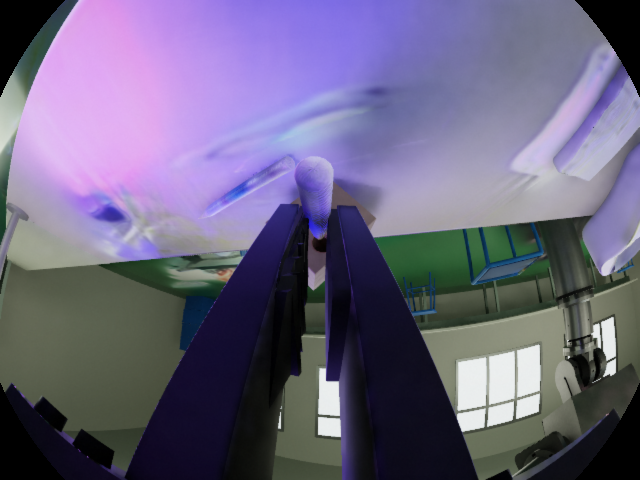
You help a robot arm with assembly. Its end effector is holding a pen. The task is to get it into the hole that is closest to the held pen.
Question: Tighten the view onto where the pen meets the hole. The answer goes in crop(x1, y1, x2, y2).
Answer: crop(260, 170, 360, 270)
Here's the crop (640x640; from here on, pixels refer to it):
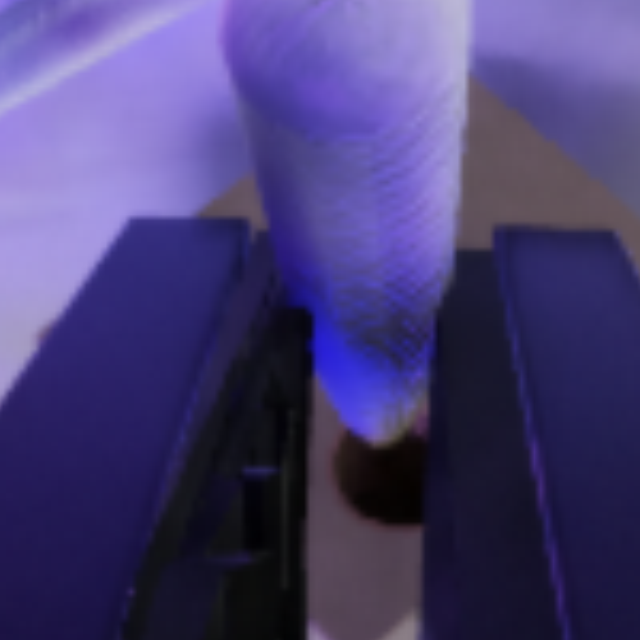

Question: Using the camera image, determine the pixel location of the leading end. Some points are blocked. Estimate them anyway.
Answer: [381, 425]

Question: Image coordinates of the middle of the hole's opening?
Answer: [399, 466]

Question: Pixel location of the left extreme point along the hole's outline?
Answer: [334, 457]

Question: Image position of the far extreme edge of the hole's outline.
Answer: [406, 407]

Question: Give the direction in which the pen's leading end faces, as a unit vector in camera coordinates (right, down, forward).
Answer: [0.02, 0.20, 0.98]

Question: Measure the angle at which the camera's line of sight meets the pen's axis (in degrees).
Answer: 12°

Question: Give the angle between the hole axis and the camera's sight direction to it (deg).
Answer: 24°

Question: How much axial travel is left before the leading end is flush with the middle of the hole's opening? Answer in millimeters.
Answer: 8.8 mm

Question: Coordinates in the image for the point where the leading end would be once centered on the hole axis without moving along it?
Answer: [406, 415]

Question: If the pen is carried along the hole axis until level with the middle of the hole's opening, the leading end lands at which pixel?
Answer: [376, 475]

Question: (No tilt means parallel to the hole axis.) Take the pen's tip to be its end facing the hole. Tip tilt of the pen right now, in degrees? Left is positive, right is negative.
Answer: -2°

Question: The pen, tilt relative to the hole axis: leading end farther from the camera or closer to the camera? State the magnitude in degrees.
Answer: farther, 13°
